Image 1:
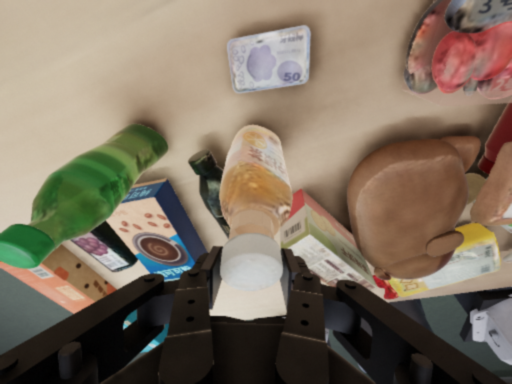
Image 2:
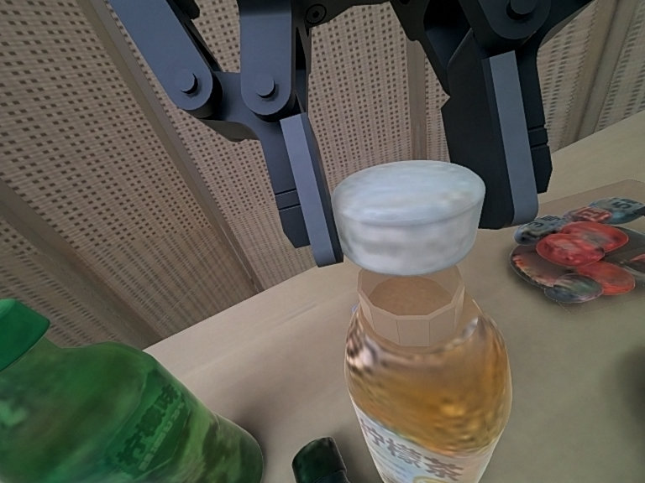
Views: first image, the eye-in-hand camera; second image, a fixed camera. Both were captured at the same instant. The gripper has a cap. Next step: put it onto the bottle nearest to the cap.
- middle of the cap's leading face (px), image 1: (251, 252)
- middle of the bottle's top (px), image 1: (251, 238)
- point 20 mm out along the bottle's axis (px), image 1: (249, 261)
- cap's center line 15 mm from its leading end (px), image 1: (251, 271)
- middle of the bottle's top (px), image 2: (406, 277)
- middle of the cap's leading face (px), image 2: (400, 234)
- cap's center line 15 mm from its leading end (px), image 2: (400, 188)
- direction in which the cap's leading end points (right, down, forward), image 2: [0.19, 0.81, 0.55]
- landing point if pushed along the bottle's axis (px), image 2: (404, 270)
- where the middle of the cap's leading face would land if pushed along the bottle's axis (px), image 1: (252, 235)

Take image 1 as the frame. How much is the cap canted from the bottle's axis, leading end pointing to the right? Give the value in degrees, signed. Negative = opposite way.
-4.8

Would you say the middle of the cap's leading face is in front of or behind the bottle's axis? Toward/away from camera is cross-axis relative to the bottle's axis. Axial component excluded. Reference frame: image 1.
in front

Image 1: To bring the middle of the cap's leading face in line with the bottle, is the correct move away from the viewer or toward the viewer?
away
